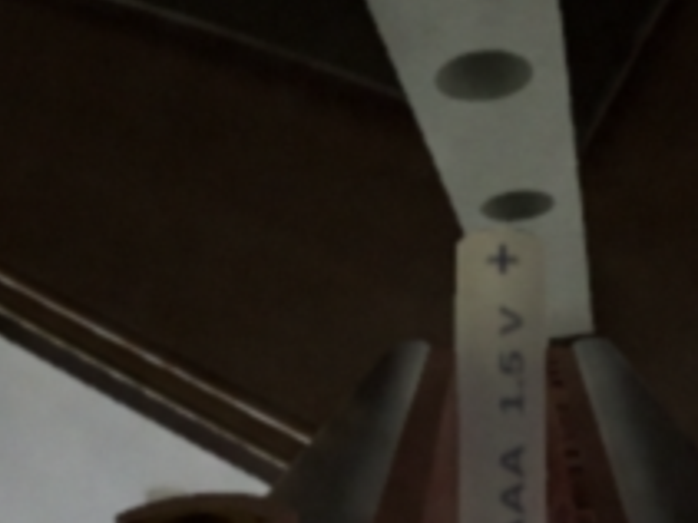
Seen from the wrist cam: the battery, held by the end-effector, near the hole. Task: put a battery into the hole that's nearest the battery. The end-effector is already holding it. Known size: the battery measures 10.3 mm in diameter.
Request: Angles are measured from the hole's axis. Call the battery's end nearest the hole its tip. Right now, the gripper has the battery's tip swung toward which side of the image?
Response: Right
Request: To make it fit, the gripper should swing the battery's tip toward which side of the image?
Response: Left
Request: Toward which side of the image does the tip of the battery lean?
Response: Right
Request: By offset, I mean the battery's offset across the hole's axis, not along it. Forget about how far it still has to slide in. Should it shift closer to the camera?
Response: Yes
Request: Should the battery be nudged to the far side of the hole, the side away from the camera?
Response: No
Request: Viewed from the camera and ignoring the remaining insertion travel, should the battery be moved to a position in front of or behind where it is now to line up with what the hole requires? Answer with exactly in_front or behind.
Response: in_front
